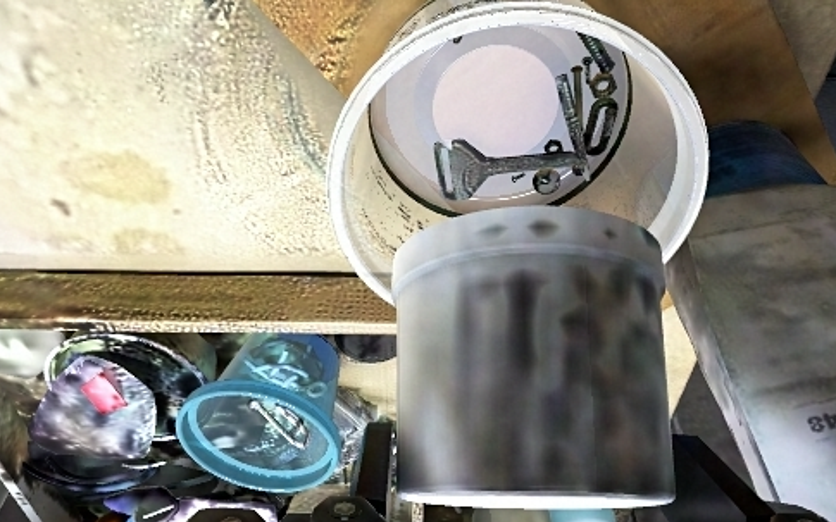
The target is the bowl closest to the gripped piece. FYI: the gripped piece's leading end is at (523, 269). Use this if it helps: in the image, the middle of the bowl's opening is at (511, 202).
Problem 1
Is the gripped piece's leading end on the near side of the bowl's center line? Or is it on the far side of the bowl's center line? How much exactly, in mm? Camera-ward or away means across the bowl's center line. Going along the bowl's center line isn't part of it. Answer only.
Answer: 0.2 mm to the near side

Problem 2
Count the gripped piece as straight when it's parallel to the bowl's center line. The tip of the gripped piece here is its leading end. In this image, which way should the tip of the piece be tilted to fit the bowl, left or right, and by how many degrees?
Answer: Left, 7 degrees

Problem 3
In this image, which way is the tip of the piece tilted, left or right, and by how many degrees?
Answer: Right, 7 degrees

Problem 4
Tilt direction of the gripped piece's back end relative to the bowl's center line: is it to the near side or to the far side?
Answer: Far side
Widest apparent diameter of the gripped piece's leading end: 269 px
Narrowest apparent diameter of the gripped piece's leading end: 106 px
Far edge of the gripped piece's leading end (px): (536, 311)
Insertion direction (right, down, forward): [0.01, -0.65, 0.76]
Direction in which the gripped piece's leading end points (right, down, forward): [0.02, -0.92, 0.38]
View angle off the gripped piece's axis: 67°
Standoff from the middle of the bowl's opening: 31.6 mm
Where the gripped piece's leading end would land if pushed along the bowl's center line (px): (511, 202)
